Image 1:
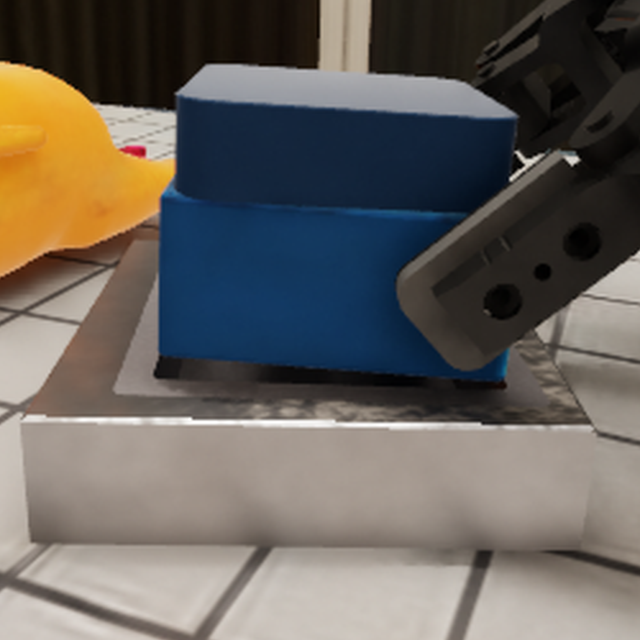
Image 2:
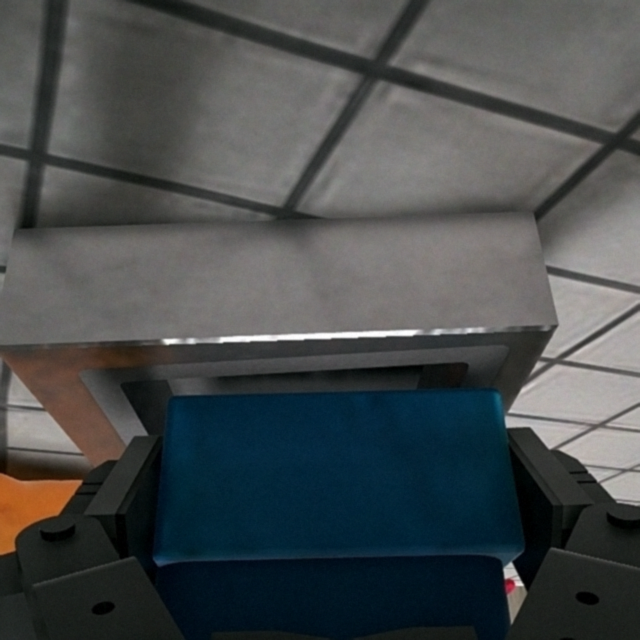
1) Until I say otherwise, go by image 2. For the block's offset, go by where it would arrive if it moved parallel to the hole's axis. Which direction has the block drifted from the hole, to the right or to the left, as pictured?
It has drifted to the right.

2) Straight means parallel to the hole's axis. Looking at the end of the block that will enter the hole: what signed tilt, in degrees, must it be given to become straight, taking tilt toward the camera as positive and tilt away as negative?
2°

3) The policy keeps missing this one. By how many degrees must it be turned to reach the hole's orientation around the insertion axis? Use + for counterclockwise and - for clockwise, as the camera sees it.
2°

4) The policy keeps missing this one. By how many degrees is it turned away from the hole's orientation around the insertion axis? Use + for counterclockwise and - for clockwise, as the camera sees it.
-2°
